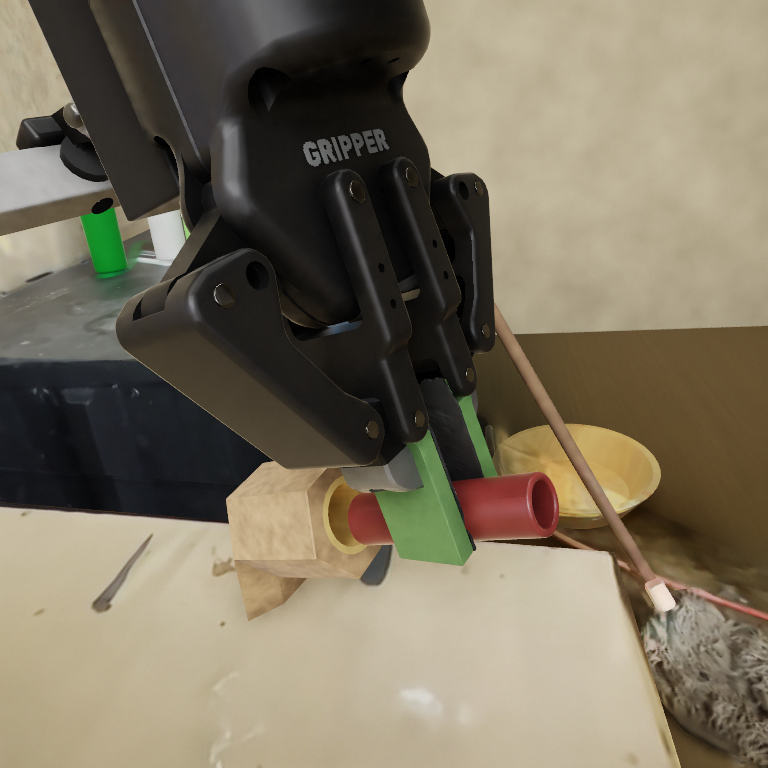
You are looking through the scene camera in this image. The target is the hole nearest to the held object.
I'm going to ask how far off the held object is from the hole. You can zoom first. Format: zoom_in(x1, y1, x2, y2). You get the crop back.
zoom_in(280, 360, 560, 640)
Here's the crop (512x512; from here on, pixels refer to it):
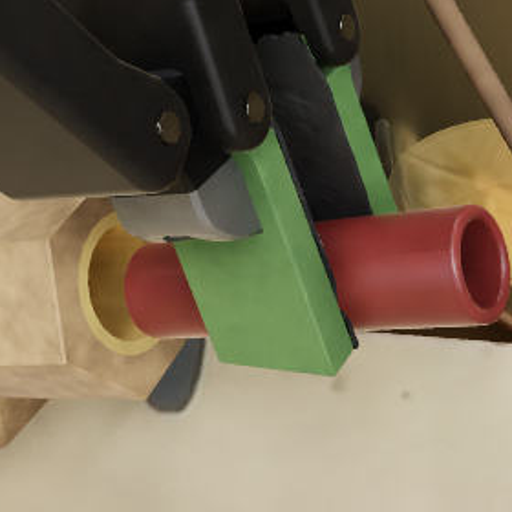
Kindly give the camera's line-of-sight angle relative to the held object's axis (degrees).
47.1
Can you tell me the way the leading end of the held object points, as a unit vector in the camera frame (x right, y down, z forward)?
[-0.75, 0.19, 0.63]
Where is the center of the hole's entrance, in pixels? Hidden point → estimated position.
[130, 281]
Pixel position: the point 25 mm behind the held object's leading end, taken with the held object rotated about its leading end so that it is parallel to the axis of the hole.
[263, 282]
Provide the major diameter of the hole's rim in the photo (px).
120
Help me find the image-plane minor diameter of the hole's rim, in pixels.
81
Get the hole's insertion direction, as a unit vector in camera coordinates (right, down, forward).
[-0.75, 0.18, 0.63]
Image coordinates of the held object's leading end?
[155, 289]
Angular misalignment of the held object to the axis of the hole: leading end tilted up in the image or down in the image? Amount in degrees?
0.6° down
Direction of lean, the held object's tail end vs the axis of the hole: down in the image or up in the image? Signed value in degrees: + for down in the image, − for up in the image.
-0.6
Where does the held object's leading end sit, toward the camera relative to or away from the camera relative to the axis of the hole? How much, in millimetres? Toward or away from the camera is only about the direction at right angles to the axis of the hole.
0.5 mm away
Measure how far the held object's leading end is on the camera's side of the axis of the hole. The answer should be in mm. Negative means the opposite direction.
-0.5
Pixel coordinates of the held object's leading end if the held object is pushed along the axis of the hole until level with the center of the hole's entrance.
[132, 291]
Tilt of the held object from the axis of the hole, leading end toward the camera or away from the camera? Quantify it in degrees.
0.2° away
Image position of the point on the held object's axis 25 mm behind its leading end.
[263, 280]
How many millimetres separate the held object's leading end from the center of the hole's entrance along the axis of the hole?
5.7 mm
